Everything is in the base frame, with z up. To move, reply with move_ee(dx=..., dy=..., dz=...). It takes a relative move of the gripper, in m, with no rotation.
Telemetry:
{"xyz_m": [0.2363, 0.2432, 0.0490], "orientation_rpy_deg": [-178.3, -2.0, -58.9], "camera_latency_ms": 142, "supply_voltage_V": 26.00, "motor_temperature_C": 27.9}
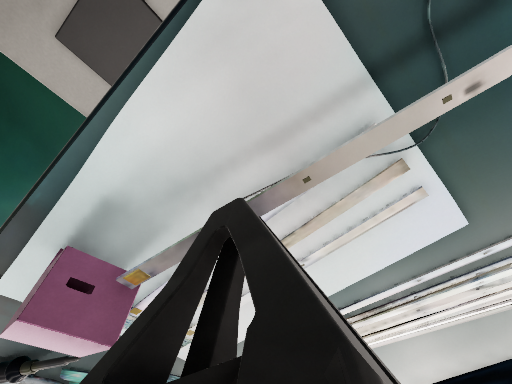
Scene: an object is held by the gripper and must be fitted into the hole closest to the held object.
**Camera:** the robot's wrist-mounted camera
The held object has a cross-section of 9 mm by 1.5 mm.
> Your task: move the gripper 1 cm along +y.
move_ee(dx=0.0000, dy=0.0100, dz=0.0000)
